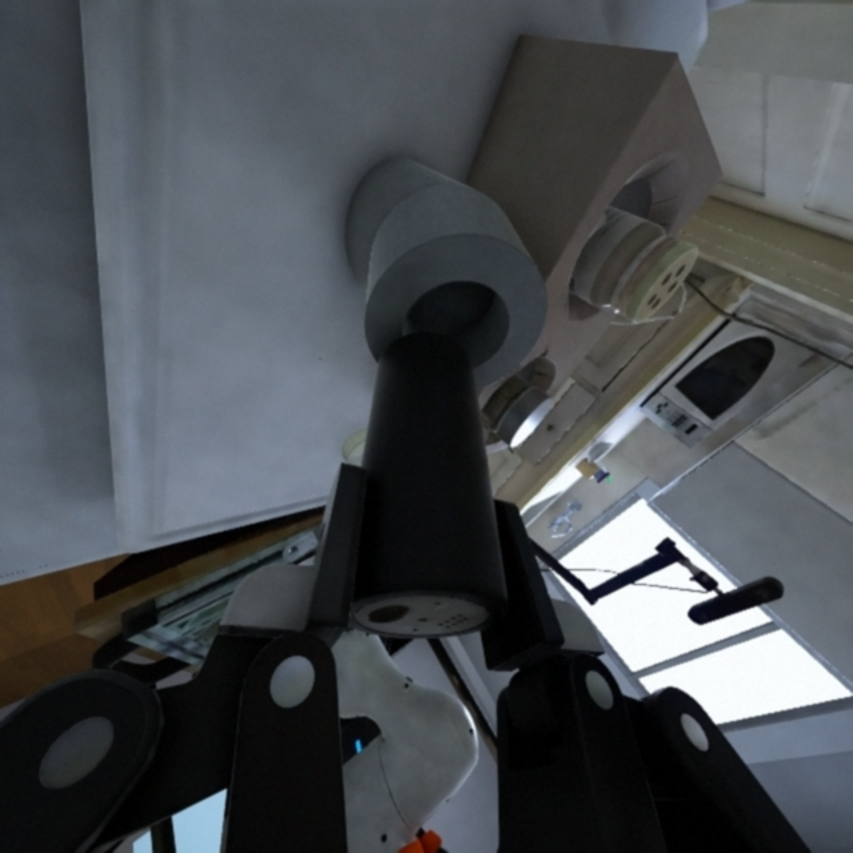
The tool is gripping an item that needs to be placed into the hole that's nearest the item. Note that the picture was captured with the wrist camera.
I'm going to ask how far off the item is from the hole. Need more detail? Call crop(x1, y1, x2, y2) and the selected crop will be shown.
crop(250, 230, 740, 720)
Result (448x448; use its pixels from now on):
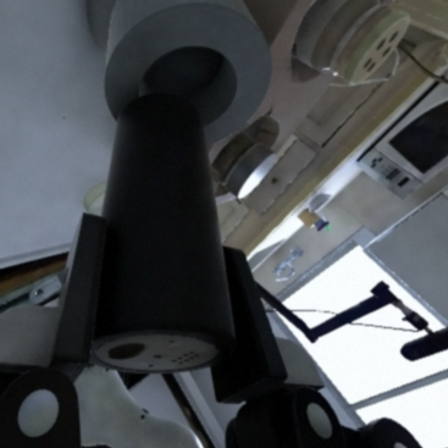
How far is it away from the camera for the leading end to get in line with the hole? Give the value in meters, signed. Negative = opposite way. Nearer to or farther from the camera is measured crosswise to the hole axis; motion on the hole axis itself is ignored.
-0.0154
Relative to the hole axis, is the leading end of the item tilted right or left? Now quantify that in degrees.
Right, 2°
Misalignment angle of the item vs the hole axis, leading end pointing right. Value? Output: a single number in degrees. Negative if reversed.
2
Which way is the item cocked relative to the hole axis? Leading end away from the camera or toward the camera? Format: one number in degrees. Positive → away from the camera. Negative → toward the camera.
9
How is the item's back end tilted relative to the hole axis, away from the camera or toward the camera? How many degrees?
Toward, 9°
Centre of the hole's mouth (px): (188,93)
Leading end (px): (159,132)
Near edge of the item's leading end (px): (152,92)
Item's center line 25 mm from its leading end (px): (160,168)
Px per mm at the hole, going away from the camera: 1.9
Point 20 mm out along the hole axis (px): (194,125)
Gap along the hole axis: 0.0046 m
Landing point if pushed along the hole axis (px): (159,125)
